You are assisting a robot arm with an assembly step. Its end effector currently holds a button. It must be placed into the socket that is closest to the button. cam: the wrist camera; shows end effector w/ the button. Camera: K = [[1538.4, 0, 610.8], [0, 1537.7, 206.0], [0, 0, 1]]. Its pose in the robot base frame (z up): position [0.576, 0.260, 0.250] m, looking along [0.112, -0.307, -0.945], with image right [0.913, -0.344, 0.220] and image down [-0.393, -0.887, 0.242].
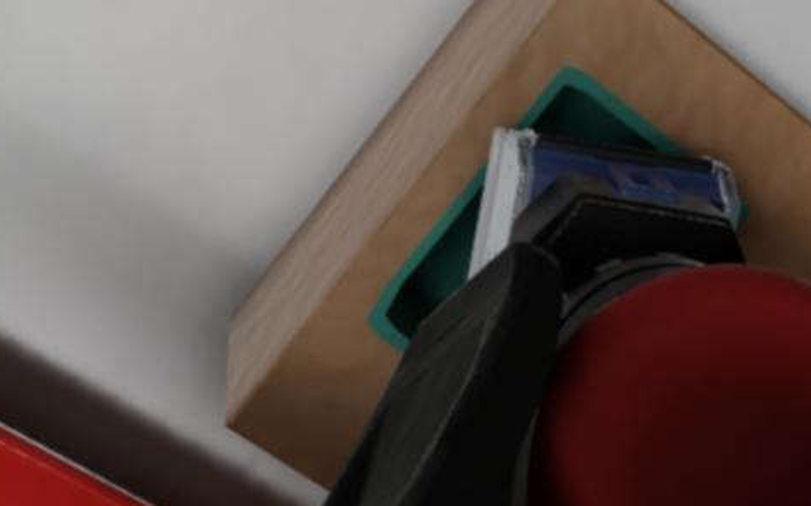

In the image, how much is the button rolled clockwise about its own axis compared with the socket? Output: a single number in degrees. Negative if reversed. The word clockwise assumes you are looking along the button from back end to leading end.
-28
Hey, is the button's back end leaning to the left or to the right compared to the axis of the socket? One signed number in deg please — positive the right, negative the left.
0
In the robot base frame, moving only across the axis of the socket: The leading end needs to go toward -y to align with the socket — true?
yes
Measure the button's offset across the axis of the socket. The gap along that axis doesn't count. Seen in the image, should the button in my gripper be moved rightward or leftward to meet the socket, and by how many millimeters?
Leftward, 1.2 mm
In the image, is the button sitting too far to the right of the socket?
Yes
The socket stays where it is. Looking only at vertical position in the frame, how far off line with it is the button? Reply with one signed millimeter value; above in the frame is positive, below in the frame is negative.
+1.4 mm
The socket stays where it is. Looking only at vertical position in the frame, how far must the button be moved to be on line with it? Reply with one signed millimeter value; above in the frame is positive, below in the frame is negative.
-1.4 mm
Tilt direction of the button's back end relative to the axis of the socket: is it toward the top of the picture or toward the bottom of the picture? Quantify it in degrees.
0°
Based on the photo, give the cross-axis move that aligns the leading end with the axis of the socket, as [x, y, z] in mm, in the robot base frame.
[-1.7, -0.9, 0.0]
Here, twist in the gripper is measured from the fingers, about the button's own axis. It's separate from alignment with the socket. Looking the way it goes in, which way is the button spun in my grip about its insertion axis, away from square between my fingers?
Counterclockwise
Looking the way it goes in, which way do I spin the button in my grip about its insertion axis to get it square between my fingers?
Clockwise
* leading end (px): (573, 258)
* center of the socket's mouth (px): (561, 264)
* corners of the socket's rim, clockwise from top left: (565, 76), (739, 212), (557, 441), (376, 317)
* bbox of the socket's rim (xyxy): [376, 76, 739, 441]
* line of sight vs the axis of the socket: 20°
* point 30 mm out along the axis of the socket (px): (608, 333)
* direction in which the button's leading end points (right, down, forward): [-0.22, -0.24, 0.95]
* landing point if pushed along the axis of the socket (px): (569, 253)
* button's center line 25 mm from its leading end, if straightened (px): (613, 314)
